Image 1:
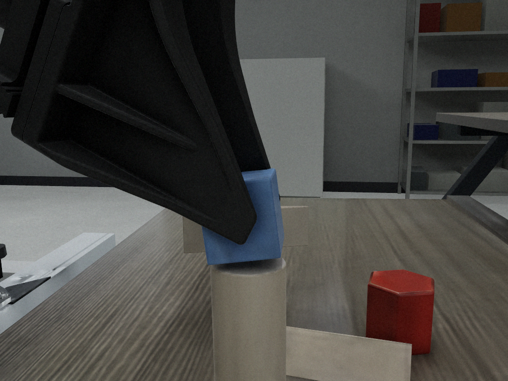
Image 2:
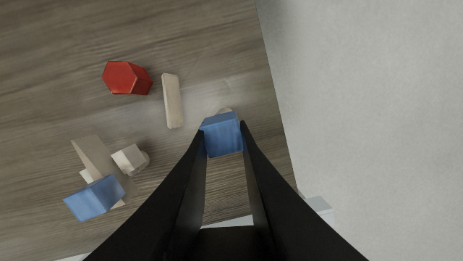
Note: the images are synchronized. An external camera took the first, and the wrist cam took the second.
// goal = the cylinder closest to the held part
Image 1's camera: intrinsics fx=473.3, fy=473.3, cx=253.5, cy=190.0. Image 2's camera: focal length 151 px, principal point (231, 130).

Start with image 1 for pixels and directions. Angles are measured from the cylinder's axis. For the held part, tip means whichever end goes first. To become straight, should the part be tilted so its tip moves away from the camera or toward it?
It should be tilted so its tip moves away from the camera.

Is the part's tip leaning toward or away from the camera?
It's leaning toward the camera.

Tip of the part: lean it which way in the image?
Left

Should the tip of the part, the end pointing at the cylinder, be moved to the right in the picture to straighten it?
No
